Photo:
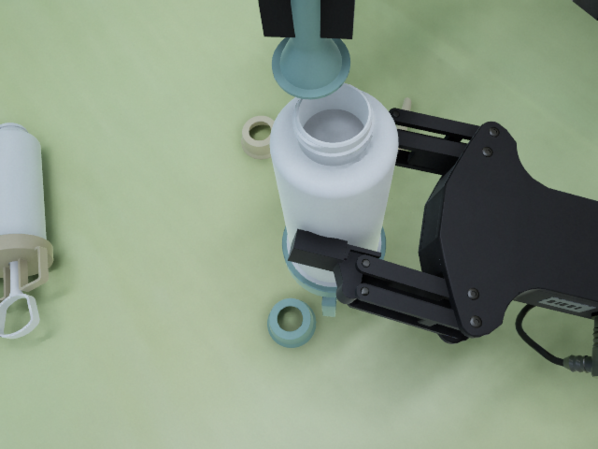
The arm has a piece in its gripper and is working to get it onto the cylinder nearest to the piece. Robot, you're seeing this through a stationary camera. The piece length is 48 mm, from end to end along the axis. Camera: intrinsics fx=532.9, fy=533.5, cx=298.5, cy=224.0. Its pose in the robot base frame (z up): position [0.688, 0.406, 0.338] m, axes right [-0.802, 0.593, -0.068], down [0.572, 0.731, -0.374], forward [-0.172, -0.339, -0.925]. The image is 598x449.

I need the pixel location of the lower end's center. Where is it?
(311, 64)

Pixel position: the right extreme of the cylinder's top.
(373, 110)

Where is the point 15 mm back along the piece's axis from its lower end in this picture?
(308, 30)

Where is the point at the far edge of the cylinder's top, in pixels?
(331, 79)

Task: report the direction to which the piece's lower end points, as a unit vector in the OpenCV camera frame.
[0.06, 0.29, 0.96]

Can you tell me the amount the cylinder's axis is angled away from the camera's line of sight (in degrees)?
34

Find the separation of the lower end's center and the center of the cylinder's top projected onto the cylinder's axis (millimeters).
17

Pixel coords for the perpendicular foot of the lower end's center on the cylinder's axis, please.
(333, 76)

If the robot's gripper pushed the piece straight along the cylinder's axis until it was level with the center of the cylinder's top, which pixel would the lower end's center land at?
(313, 100)

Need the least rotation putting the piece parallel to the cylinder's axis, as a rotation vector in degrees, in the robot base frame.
[4, -3, 0]

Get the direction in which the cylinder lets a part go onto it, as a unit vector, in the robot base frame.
[0.00, 0.00, -1.00]

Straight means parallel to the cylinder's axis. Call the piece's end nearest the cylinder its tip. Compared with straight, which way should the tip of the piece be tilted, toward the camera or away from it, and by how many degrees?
Toward the camera, 5°

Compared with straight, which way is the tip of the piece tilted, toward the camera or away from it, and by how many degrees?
Away from the camera, 5°

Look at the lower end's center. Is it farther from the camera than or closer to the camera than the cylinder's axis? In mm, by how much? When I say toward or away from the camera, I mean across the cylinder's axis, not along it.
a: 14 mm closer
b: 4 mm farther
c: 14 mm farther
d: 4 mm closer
b

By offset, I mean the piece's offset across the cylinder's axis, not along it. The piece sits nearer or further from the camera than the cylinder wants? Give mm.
Further, 4 mm.

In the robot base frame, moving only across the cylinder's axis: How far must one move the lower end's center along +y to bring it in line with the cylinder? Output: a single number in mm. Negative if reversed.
7
